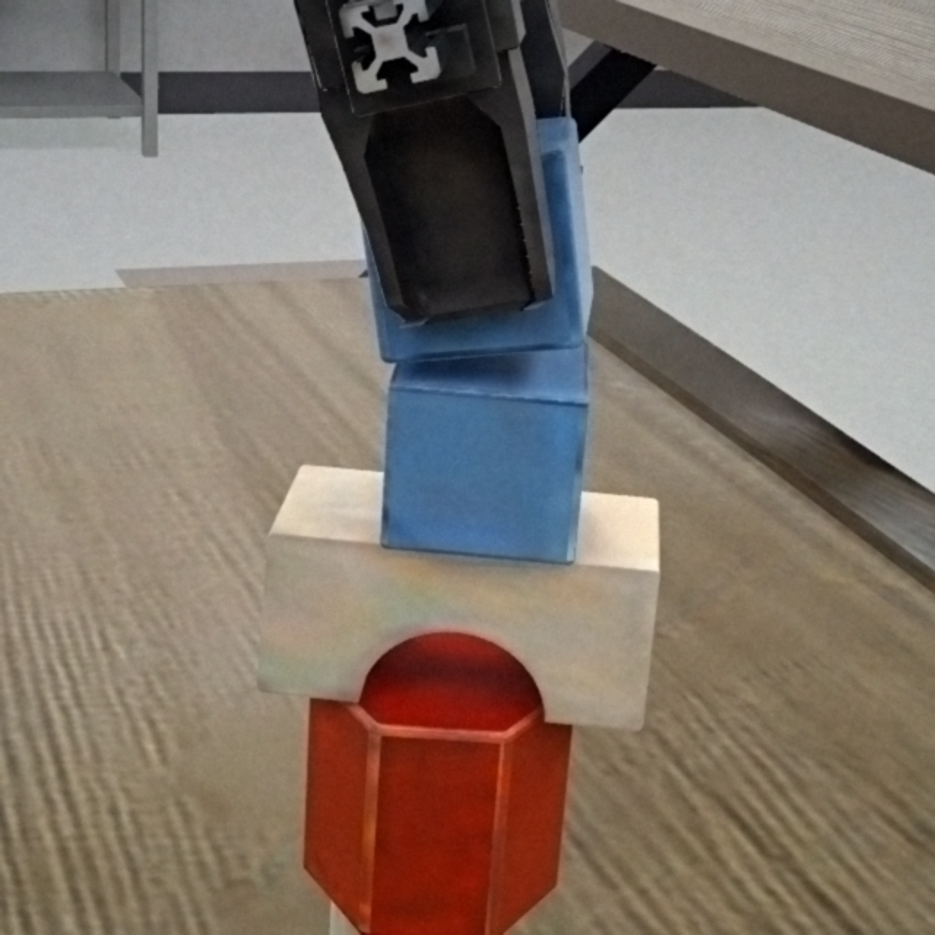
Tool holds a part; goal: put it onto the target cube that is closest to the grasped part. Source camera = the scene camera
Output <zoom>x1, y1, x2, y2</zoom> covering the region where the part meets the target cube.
<zoom>250, 120, 610, 480</zoom>
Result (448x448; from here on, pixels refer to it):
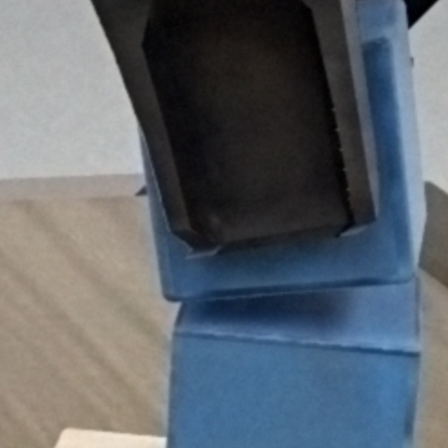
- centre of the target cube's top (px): (303, 300)
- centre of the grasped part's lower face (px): (299, 261)
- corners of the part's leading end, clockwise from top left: (194, 238), (429, 218), (416, 286), (157, 307)
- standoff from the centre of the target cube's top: 5 mm
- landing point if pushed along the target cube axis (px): (296, 298)
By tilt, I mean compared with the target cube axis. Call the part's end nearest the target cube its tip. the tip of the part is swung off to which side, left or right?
right
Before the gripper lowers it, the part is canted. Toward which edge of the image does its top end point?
Left
